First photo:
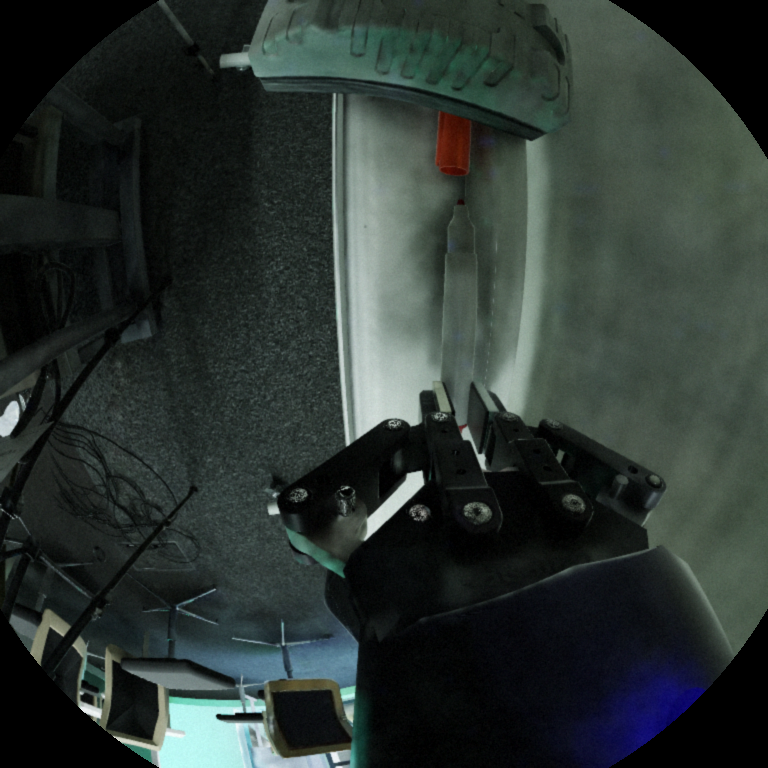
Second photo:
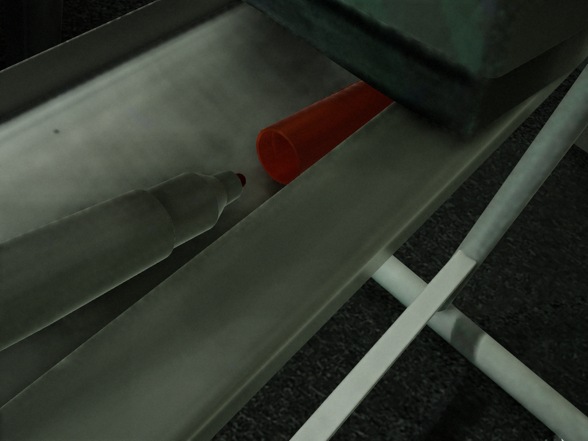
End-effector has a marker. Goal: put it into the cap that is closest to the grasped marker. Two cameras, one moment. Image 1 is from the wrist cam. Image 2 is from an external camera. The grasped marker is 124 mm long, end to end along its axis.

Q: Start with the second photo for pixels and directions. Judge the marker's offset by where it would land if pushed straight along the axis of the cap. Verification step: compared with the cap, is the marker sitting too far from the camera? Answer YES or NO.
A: NO
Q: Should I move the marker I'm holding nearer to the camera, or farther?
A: I should move it farther.
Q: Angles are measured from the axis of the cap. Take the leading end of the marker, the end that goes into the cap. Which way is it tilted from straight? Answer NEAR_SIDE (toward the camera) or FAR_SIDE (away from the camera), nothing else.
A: FAR_SIDE
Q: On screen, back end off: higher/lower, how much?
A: Higher, 2°
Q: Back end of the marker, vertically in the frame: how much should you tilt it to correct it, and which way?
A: 2°, down
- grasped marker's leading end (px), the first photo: [460, 199]
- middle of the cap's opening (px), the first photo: [453, 171]
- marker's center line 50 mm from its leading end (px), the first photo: [460, 293]
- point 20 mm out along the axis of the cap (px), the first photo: [450, 205]
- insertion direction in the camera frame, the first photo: [0.09, -0.92, -0.37]
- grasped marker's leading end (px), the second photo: [243, 178]
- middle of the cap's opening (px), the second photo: [277, 156]
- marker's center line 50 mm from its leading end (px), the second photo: [71, 261]
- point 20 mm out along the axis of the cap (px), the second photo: [220, 187]
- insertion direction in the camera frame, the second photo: [0.68, -0.43, 0.59]
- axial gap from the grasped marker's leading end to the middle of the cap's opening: 16.5 mm
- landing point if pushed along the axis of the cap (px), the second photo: [290, 152]
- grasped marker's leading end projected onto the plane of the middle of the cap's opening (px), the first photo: [463, 170]
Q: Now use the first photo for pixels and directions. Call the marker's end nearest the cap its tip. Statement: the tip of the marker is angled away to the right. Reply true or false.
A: false
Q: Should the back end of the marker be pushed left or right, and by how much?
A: Left, 6°
